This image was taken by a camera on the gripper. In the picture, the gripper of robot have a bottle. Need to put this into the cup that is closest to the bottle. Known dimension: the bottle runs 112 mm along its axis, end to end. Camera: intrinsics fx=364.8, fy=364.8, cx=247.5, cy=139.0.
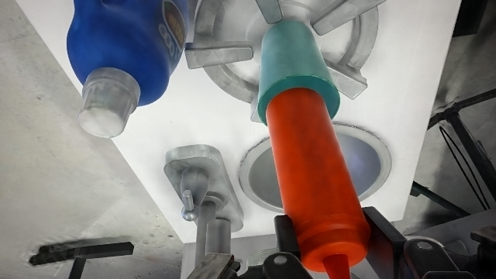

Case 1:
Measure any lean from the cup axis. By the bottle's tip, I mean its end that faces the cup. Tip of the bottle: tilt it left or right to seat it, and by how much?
Right by 4°
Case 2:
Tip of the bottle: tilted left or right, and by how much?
Left by 4°
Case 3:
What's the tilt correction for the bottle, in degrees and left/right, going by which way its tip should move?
4° right
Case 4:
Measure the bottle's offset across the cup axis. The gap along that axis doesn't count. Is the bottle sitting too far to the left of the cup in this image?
Yes
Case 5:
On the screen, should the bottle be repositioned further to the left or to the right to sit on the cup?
It should be repositioned further to the right.
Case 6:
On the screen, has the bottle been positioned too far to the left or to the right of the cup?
It has been positioned too far to the left.
